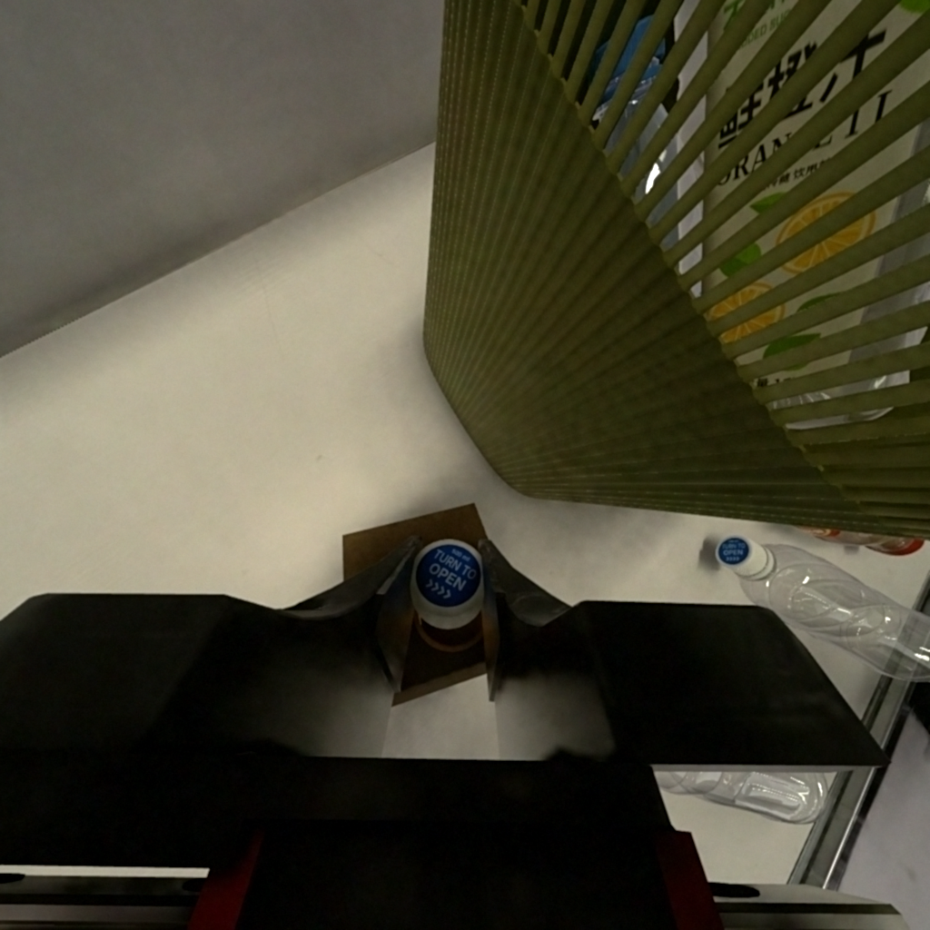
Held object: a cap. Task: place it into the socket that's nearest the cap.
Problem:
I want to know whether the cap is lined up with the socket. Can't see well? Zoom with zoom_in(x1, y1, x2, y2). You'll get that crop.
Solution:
zoom_in(350, 500, 520, 670)
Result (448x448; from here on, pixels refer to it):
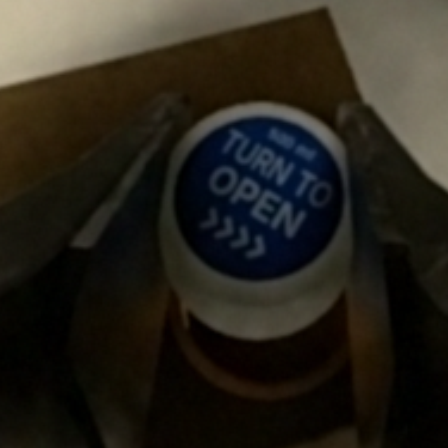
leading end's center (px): [260, 233]
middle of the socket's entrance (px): [270, 281]
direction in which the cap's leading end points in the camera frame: [-0.03, 0.69, 0.72]
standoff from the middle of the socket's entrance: 22.2 mm
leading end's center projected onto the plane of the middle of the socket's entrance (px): [267, 283]
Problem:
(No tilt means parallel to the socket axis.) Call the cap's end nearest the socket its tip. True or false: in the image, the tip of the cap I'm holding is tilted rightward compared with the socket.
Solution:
False
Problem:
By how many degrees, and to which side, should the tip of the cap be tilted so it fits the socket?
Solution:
3° to the right
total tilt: 3°
